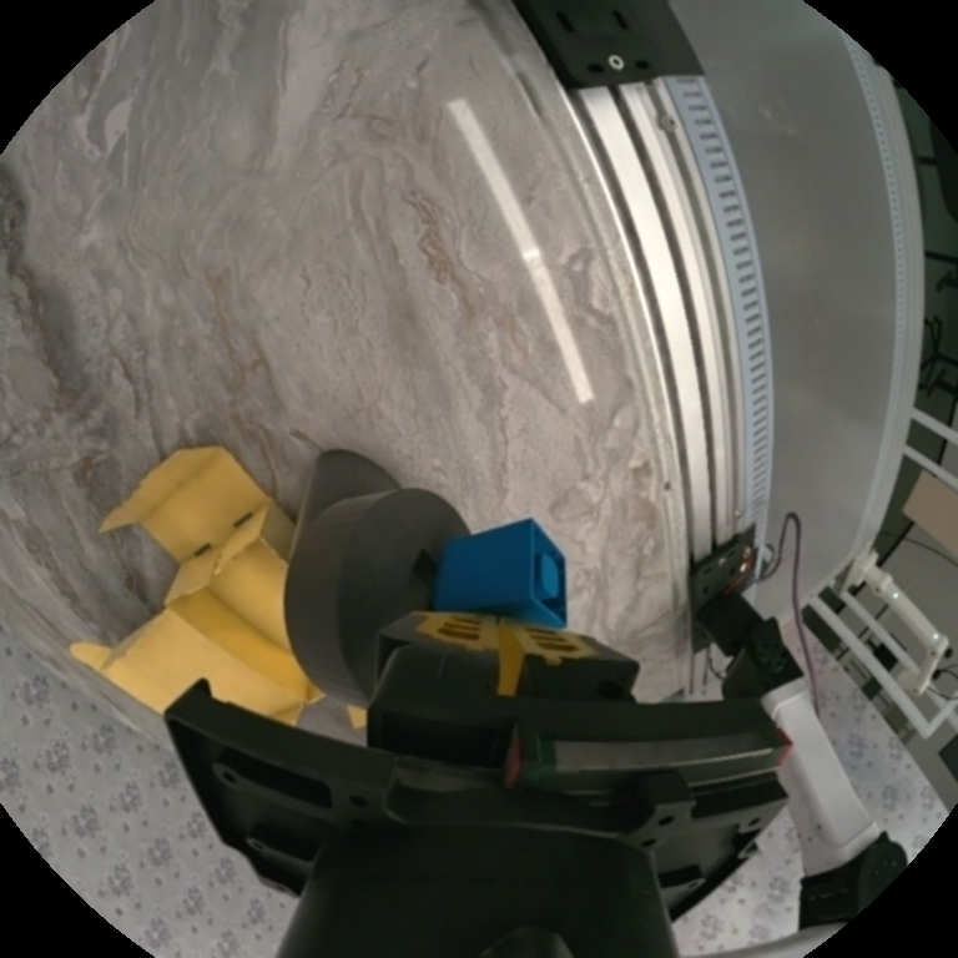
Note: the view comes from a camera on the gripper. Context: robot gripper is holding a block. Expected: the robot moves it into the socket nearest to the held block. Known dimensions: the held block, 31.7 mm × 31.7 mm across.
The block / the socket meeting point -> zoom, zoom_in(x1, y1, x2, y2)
zoom_in(380, 430, 680, 730)
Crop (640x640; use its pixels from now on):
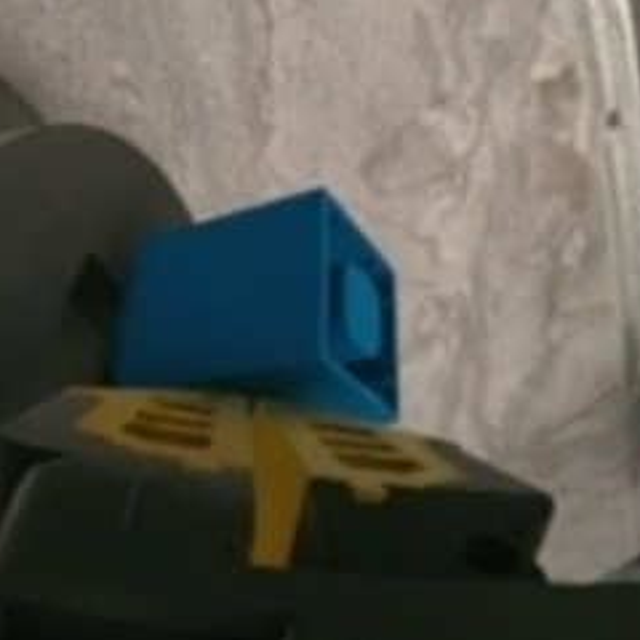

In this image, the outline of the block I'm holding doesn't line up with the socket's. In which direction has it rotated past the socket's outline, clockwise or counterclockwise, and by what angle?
Counterclockwise, 9°.

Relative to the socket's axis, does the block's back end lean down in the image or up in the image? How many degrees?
9° up

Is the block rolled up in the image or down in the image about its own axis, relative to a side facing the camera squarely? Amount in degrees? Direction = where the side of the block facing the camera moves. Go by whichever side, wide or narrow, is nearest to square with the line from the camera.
30° up

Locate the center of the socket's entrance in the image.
(104, 374)

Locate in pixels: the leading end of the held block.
(158, 350)

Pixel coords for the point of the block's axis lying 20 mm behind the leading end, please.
(248, 333)

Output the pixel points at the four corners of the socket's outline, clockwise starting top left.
(89, 248), (172, 349), (121, 493), (18, 404)

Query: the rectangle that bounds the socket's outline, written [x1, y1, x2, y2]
[18, 248, 172, 493]

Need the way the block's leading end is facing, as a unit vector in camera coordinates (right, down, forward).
[-0.84, 0.30, 0.45]

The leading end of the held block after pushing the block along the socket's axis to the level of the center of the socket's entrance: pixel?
(103, 349)

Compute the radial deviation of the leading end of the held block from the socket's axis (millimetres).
5.0
